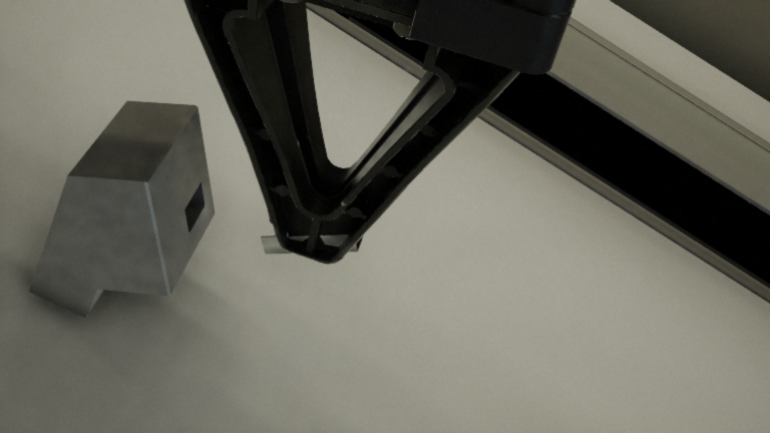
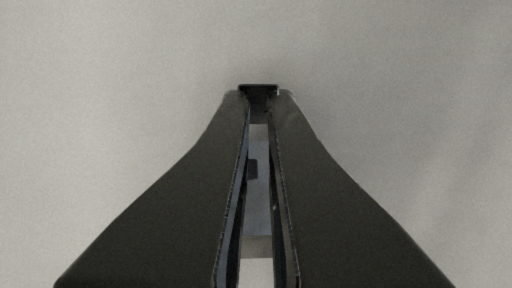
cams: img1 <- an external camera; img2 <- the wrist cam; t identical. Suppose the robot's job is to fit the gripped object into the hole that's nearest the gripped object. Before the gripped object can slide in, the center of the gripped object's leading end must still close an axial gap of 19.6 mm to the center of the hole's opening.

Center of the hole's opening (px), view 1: (195, 207)
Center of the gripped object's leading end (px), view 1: (269, 234)
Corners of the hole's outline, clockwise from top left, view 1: (201, 181), (205, 205), (189, 233), (184, 209)
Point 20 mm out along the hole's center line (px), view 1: (278, 214)
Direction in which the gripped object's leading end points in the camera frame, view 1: [-0.97, 0.03, 0.25]
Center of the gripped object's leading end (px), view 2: (259, 131)
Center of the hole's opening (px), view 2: (238, 169)
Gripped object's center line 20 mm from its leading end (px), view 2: (258, 95)
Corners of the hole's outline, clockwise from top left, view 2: (218, 160), (257, 158), (257, 179), (218, 180)
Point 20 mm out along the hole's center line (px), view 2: (233, 132)
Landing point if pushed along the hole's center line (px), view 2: (261, 167)
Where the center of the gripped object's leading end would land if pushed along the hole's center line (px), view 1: (185, 226)
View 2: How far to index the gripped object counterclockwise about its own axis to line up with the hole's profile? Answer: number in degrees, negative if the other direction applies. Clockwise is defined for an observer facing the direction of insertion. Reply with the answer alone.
+2
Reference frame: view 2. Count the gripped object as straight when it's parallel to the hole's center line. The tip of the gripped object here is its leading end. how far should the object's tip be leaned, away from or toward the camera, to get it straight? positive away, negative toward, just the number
-8°
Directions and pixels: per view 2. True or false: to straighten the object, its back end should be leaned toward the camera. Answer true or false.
false
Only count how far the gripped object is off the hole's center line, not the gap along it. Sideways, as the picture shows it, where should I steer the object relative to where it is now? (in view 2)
Further left
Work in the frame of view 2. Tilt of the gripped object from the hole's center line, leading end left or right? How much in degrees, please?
0 degrees
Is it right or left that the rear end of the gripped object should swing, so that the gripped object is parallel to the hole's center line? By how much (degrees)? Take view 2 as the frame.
0 degrees
